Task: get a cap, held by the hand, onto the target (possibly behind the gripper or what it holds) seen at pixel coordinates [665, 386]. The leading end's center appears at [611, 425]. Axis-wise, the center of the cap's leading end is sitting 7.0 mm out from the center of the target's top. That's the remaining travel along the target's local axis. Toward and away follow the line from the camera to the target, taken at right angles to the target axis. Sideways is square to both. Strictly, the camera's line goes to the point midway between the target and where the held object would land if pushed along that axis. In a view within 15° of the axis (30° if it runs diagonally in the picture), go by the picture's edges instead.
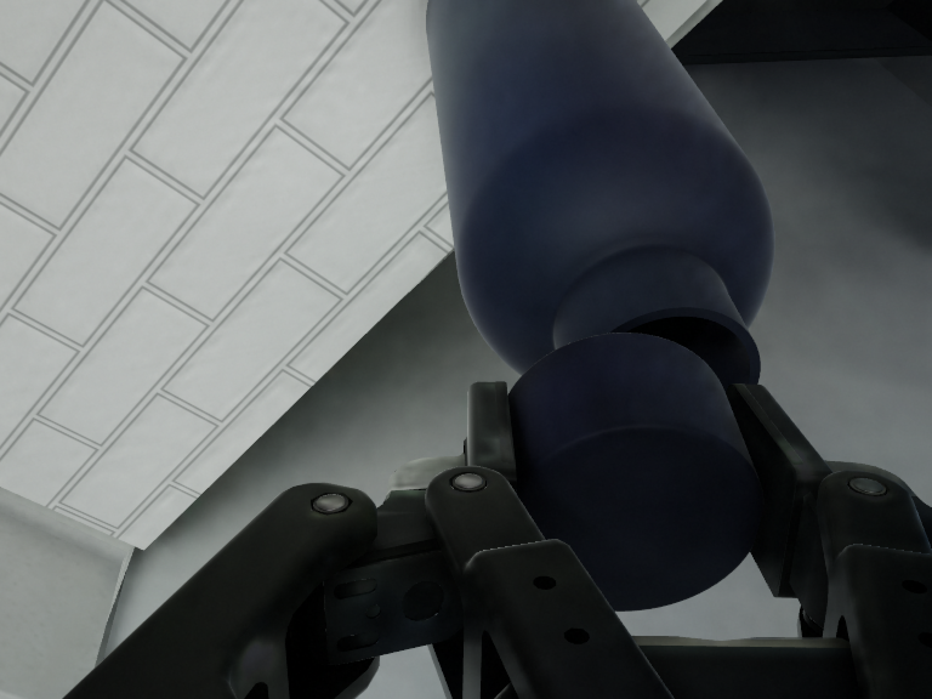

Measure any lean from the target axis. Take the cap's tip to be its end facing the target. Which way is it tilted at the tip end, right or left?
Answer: right
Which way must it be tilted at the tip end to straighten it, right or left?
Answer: left
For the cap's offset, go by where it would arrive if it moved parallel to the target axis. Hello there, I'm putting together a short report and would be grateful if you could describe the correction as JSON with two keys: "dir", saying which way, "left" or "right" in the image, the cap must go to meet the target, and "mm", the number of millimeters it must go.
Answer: {"dir": "right", "mm": 11.9}
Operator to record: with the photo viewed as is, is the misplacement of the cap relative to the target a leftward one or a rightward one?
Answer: Leftward
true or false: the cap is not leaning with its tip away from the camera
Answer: false
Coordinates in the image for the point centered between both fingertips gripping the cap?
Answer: [610, 427]
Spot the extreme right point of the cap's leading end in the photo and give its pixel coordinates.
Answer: [725, 393]
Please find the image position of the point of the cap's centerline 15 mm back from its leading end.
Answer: [623, 480]
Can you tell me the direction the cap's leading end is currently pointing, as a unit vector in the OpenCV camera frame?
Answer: [0.00, -0.56, 0.83]
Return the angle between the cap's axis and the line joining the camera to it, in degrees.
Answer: 39.6
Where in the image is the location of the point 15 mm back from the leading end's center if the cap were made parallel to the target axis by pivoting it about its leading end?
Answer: [629, 484]
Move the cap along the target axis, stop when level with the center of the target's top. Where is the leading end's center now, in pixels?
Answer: [604, 401]
